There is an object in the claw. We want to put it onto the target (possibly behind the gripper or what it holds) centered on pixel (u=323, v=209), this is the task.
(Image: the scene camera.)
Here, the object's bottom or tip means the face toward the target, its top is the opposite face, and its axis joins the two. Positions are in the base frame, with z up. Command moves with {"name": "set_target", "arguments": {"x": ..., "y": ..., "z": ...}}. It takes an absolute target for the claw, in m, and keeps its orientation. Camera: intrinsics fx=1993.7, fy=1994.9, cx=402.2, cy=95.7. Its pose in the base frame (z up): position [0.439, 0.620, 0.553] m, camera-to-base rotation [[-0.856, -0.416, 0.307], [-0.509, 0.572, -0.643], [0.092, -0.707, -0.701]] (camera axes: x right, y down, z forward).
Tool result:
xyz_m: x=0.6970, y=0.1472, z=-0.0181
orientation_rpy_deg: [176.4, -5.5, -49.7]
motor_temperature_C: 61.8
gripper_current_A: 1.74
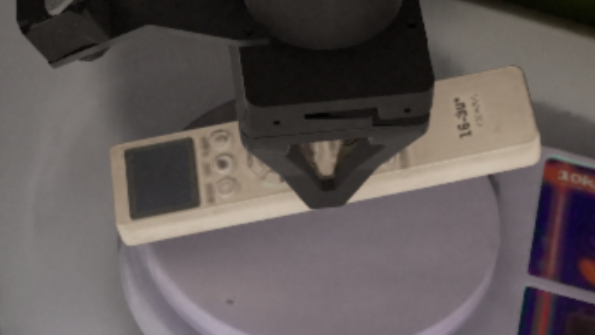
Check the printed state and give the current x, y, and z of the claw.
x=0.6970, y=0.1472, z=-0.0181

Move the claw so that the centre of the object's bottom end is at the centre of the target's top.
{"name": "set_target", "arguments": {"x": 0.6980, "y": 0.1459, "z": -0.0434}}
